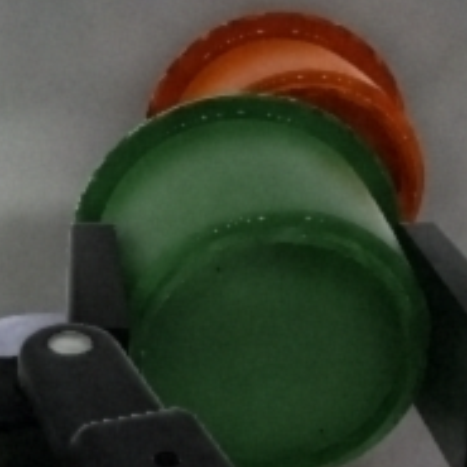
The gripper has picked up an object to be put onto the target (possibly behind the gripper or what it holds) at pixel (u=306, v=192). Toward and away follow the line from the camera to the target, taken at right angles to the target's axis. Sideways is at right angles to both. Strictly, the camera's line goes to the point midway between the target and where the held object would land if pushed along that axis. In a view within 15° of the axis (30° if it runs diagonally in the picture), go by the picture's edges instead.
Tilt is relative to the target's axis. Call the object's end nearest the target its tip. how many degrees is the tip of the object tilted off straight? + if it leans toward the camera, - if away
+4°
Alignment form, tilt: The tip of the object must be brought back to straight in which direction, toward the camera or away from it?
The tip must be brought back 4° away from the camera.
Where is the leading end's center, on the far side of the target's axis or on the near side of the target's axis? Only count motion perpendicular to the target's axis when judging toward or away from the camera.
Far side
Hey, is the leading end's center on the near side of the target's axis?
No
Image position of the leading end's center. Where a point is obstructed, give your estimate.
(234, 247)
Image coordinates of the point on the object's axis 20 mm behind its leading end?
(254, 305)
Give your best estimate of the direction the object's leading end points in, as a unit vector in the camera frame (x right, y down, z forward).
[0.01, -0.37, 0.93]
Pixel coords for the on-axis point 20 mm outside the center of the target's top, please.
(332, 233)
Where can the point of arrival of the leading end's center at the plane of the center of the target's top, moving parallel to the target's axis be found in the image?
(230, 238)
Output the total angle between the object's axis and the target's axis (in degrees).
5°
